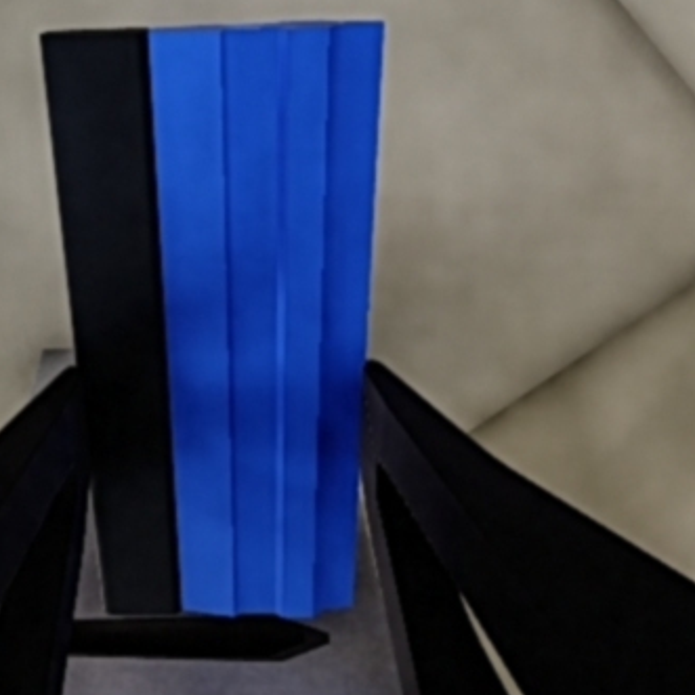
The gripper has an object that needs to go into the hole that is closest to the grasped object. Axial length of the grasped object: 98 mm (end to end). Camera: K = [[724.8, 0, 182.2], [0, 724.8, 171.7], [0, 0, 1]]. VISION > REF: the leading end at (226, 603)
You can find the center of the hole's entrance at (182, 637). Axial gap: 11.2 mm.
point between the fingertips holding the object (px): (222, 394)
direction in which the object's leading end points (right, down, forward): [0.04, 0.94, 0.35]
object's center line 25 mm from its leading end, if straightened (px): (224, 504)
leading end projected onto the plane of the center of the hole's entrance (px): (227, 641)
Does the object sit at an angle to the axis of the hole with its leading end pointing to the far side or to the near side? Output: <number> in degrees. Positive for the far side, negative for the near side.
-7
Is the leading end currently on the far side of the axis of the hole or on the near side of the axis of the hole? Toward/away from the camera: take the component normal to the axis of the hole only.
near side
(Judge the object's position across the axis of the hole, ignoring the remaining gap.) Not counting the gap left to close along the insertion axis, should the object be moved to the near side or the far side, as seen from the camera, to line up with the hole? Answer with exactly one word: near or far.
far
